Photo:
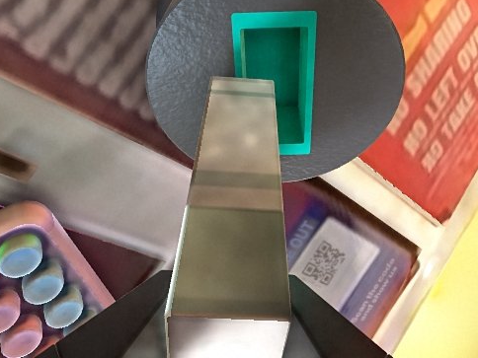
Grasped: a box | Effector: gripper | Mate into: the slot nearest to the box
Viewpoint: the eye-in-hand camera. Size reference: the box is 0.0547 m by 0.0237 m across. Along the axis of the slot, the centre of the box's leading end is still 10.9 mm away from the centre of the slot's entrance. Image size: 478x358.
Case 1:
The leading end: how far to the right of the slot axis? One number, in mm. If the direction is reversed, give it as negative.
-14.9

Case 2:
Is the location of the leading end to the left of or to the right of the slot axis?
left

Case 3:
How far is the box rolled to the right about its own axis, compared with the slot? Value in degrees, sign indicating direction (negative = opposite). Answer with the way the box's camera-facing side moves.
+7

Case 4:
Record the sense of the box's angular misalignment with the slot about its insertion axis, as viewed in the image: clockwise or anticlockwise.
clockwise

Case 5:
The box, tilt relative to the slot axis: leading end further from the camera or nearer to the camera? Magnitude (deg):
0°

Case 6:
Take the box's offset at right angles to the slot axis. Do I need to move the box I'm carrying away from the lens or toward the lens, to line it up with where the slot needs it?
I need to move it toward the lens.

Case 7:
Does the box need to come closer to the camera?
Yes.
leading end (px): [238, 134]
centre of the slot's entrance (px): [274, 91]
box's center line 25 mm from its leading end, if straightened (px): [235, 180]
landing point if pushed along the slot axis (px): [239, 118]
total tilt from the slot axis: 0°
